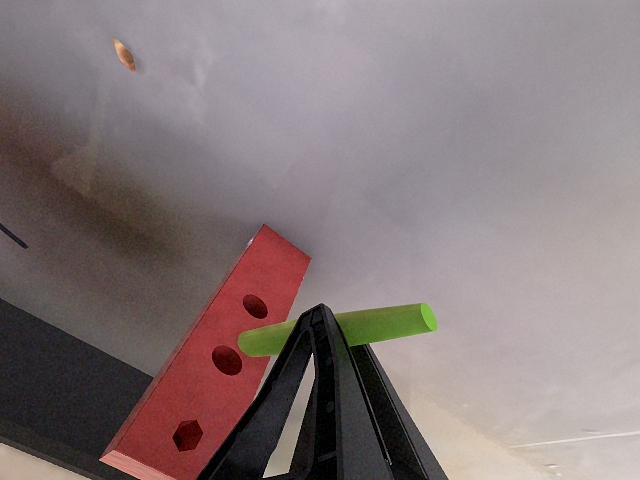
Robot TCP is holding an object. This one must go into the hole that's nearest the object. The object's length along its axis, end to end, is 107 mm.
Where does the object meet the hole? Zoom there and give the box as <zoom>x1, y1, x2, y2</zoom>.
<zoom>190, 270, 320, 400</zoom>
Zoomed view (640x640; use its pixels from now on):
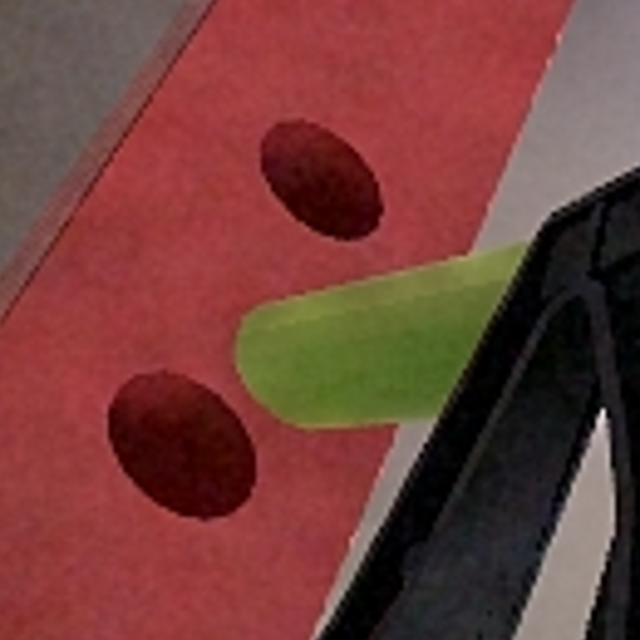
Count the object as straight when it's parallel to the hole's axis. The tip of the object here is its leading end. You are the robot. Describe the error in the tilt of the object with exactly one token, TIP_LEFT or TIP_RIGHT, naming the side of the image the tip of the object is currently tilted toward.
TIP_LEFT
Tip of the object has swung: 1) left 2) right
1
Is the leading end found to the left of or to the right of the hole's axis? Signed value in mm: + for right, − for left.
0
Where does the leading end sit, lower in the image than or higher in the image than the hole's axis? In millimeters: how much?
Higher, 1 mm
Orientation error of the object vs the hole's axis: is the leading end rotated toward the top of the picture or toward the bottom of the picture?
Up
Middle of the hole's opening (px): [183, 444]
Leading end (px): [275, 368]
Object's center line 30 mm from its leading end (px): [445, 342]
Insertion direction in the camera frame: [-0.58, 0.53, 0.63]
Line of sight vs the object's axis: 33 degrees
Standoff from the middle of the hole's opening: 26 mm
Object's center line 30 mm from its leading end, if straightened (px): [407, 271]
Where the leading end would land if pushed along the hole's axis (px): [182, 438]
